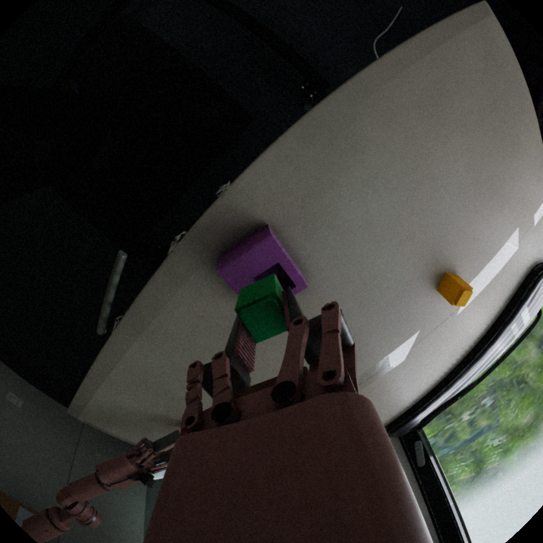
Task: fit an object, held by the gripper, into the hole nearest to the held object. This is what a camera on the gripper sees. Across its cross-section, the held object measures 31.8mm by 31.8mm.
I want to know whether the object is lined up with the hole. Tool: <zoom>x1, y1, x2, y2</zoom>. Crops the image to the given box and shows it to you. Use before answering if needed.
<zoom>200, 220, 350, 370</zoom>
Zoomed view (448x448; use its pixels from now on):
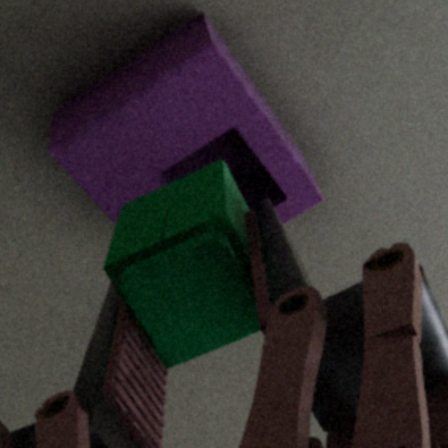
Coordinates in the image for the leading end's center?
[196, 229]
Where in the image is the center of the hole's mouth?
[218, 190]
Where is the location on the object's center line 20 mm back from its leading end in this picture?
[195, 261]
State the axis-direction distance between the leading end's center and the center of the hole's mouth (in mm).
29.8
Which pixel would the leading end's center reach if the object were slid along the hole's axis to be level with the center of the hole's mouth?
[187, 174]
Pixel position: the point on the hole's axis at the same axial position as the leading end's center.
[231, 246]
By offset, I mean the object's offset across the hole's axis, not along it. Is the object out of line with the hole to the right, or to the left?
left
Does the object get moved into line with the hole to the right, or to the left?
right
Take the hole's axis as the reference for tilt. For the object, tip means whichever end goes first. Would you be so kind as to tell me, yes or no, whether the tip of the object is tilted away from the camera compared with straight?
Yes
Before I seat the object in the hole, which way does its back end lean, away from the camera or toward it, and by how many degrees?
Toward the camera, by 14 degrees.
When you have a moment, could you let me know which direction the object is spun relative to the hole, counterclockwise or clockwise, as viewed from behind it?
Clockwise
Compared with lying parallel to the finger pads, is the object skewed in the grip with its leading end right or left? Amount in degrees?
0 degrees
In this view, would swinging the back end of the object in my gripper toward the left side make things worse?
Yes
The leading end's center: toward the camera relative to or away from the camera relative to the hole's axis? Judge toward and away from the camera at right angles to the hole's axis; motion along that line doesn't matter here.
toward
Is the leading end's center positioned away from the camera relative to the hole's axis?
no
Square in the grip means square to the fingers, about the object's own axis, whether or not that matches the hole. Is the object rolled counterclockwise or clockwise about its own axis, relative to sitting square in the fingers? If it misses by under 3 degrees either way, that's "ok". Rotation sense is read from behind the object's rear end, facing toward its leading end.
ok
